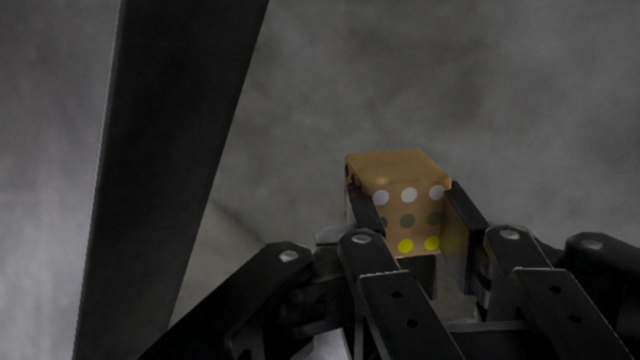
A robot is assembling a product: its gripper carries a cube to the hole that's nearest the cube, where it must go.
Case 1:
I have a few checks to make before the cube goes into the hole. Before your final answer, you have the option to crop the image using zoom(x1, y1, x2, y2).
zoom(250, 110, 490, 350)
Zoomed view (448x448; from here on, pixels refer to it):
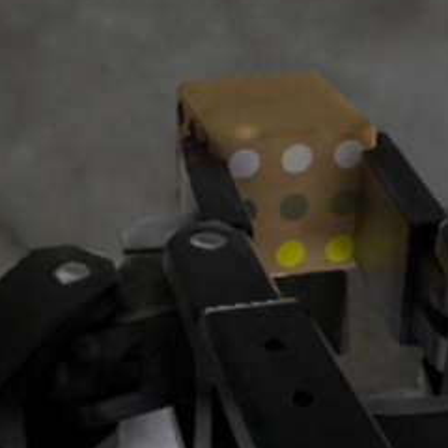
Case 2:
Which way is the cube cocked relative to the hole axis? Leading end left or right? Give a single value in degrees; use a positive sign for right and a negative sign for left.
0
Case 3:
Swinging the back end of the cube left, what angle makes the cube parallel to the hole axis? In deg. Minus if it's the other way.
0
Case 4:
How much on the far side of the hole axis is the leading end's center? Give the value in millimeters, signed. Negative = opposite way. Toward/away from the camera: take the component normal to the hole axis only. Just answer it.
-2.3
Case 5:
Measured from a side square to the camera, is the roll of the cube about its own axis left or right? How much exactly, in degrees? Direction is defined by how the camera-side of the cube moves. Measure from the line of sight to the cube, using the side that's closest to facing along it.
right, 20°
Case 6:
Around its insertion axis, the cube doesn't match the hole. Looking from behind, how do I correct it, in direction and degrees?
Clockwise by 22°
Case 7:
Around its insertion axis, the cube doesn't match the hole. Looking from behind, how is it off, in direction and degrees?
Counter-clockwise by 22°
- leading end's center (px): (263, 239)
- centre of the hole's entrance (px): (269, 301)
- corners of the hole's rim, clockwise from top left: (201, 256), (346, 269), (350, 356), (181, 338)
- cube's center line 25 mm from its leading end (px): (269, 121)
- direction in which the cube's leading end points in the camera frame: [0.01, 0.92, 0.40]
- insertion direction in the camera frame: [0.01, 0.93, 0.38]
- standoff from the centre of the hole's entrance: 15.6 mm
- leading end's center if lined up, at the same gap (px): (273, 234)
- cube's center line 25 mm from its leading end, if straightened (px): (269, 119)
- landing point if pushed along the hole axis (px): (259, 307)
